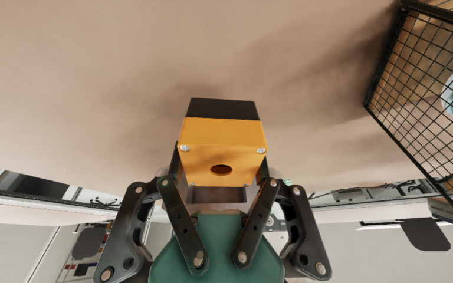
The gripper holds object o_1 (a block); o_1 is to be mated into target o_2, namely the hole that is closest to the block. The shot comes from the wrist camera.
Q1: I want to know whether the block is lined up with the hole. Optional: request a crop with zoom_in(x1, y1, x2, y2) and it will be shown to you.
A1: zoom_in(130, 50, 280, 200)
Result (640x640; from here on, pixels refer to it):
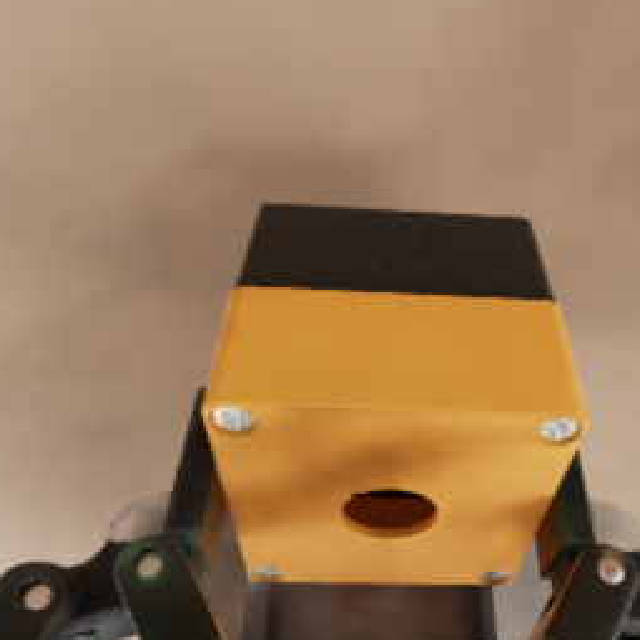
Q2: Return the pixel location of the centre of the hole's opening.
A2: (371, 540)
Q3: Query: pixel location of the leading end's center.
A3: (383, 483)
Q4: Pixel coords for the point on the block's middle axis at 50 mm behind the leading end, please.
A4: (392, 373)
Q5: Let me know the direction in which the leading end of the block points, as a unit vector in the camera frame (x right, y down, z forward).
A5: [-0.08, 0.65, 0.76]
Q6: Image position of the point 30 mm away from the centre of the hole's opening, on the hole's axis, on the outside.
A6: (366, 501)
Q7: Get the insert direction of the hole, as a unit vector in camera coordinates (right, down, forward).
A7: [-0.01, 0.58, 0.81]
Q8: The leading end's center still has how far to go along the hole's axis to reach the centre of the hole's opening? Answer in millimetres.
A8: 23.7 mm
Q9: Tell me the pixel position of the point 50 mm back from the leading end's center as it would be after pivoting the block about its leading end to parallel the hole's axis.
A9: (376, 387)
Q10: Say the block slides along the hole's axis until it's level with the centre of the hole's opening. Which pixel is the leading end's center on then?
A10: (385, 516)
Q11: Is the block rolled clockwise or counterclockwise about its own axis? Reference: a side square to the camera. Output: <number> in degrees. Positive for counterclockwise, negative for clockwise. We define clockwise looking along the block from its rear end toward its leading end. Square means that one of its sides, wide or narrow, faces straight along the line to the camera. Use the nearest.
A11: 4
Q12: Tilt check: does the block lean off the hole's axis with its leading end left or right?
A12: Left
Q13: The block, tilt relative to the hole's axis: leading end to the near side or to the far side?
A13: Near side
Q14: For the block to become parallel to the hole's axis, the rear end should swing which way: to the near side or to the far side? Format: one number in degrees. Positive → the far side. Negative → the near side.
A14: -4
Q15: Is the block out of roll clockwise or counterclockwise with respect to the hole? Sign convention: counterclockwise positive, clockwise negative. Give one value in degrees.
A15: 0
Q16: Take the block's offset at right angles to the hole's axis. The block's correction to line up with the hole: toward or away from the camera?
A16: Toward
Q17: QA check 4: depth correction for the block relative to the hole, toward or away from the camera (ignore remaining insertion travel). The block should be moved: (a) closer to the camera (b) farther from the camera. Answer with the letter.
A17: a
